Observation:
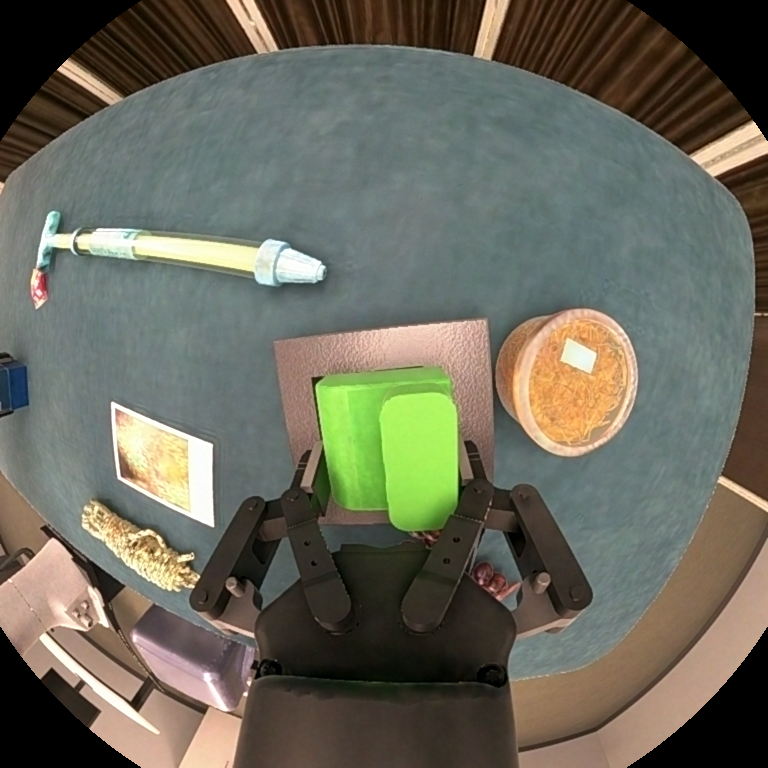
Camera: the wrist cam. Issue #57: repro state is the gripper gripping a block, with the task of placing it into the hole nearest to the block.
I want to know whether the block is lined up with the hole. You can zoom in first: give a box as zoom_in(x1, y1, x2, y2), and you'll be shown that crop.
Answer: zoom_in(240, 280, 510, 550)
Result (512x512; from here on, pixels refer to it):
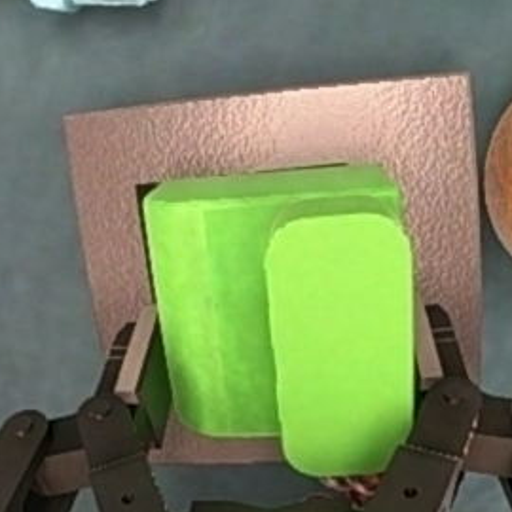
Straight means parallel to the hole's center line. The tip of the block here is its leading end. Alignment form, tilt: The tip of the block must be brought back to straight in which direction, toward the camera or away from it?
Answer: The tip must be brought back 2° away from the camera.
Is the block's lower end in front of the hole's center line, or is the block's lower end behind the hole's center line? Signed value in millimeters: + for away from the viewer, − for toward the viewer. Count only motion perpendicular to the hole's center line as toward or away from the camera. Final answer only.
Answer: -4.5
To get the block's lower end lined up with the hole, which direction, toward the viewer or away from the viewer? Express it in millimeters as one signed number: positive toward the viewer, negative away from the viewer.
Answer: -4.5
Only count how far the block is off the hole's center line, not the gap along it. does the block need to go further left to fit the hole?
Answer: yes
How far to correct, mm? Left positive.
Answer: 8.6 mm
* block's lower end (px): [281, 276]
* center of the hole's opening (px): [251, 278]
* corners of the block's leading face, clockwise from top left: [164, 179], [382, 162], [390, 363], [191, 374]
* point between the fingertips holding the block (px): [282, 324]
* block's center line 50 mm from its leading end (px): [269, 350]
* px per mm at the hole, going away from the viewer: 3.1
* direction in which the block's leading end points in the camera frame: [0.06, -0.19, 0.98]
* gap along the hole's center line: 5.1 mm
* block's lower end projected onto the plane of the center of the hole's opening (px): [282, 271]
